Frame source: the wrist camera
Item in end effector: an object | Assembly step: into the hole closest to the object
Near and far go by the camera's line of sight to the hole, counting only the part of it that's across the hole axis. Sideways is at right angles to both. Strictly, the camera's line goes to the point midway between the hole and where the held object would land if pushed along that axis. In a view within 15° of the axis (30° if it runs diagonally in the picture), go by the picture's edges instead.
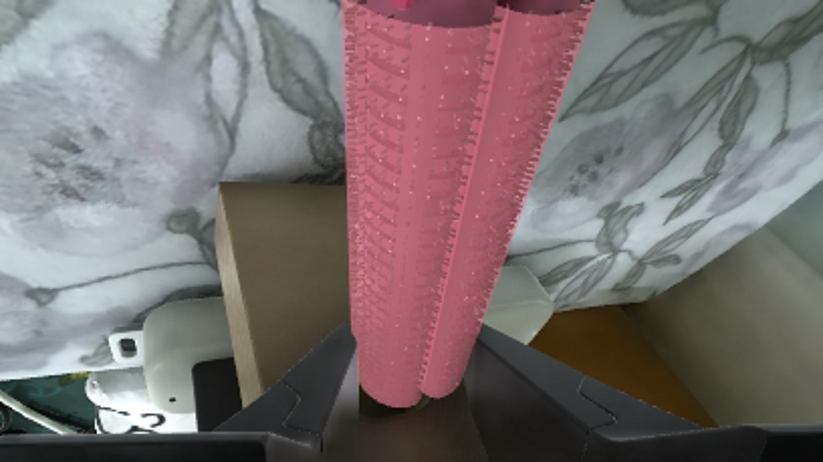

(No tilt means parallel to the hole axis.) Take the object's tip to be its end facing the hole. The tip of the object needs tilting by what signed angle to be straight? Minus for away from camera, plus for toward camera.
+12°
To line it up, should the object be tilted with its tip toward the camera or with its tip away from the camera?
Tilt it 12° with its tip toward the camera.
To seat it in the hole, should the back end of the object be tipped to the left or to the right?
right
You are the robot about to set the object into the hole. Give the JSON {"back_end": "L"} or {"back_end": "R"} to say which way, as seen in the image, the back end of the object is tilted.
{"back_end": "L"}
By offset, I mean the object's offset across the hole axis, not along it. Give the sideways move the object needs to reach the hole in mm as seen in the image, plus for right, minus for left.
-5 mm
